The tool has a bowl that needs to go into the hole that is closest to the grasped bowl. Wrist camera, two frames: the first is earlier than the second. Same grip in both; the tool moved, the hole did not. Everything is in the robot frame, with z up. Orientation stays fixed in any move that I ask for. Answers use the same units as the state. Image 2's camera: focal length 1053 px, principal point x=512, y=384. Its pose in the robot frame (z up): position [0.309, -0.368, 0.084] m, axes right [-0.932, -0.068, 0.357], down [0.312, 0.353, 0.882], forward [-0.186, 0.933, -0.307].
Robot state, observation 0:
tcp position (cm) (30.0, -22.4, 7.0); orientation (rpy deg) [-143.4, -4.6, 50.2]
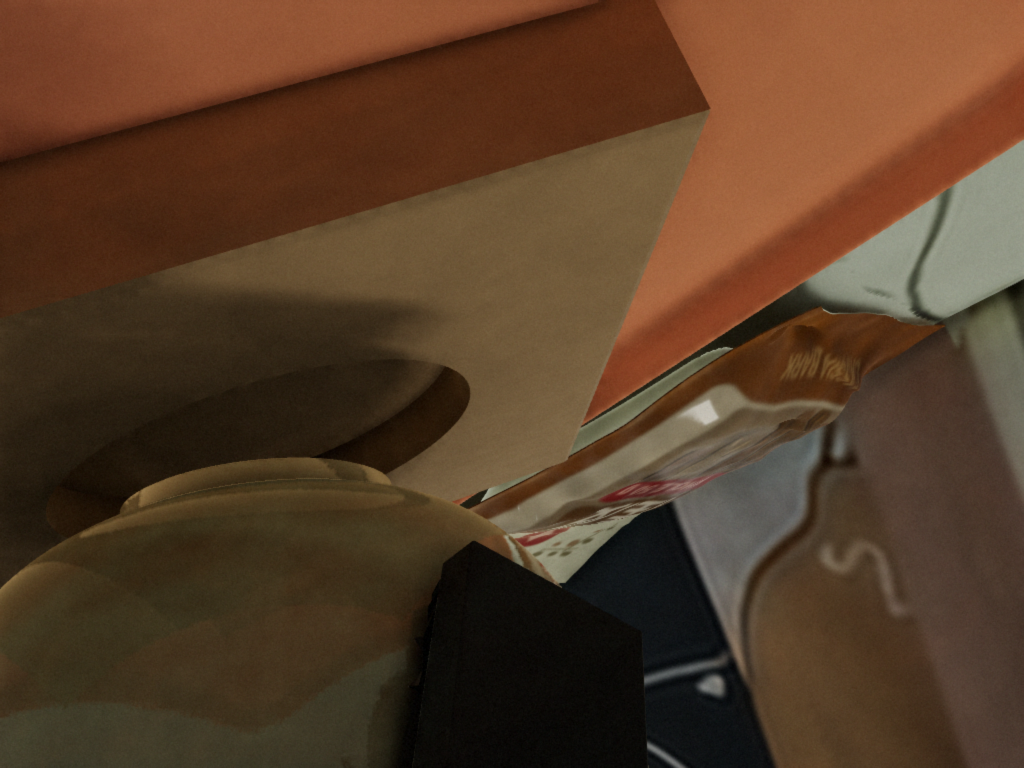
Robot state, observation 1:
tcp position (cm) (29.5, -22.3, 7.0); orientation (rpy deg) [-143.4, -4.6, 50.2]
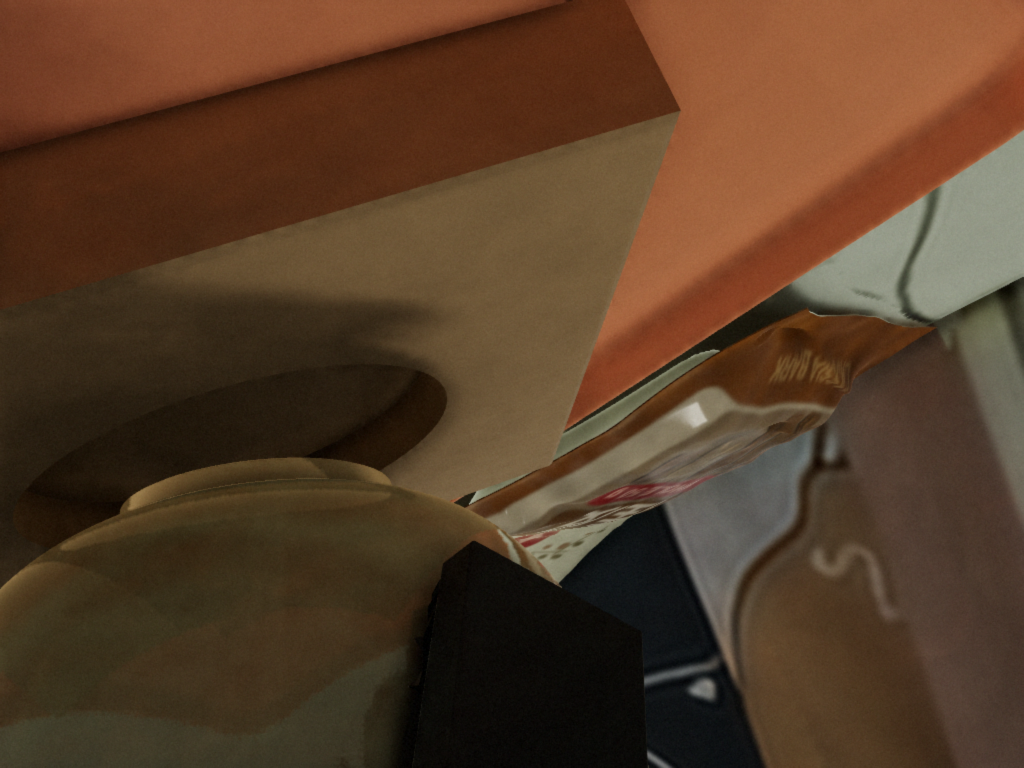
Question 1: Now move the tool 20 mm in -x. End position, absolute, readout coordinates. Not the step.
(27.5, -22.3, 7.0)
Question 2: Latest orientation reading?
[-143.4, -4.6, 50.2]
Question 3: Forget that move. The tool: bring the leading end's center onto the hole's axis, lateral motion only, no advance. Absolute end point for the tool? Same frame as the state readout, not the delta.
(29.6, -22.3, 7.0)
